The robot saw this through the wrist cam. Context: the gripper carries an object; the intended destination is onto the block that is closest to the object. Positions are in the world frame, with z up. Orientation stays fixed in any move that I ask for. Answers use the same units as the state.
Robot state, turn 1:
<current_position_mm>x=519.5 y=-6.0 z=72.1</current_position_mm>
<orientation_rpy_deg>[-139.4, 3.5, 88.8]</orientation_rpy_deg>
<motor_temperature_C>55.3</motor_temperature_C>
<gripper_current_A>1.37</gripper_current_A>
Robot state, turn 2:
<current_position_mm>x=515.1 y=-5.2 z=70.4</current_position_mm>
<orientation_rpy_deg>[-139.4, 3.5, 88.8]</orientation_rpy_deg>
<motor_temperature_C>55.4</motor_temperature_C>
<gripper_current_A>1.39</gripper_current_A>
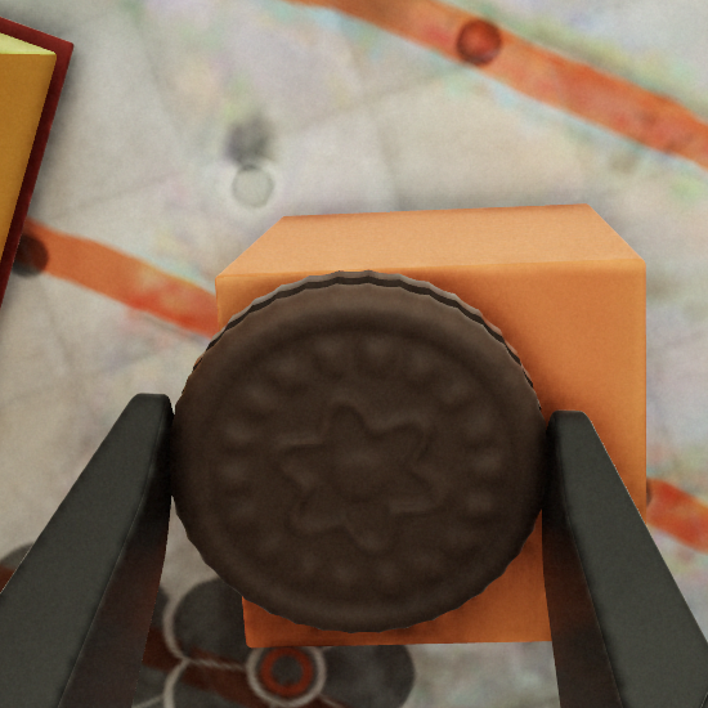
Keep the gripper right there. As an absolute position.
x=515.1 y=-5.2 z=70.4
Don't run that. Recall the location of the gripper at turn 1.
x=519.5 y=-6.0 z=72.1
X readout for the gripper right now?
515.1 mm
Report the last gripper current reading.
1.39 A
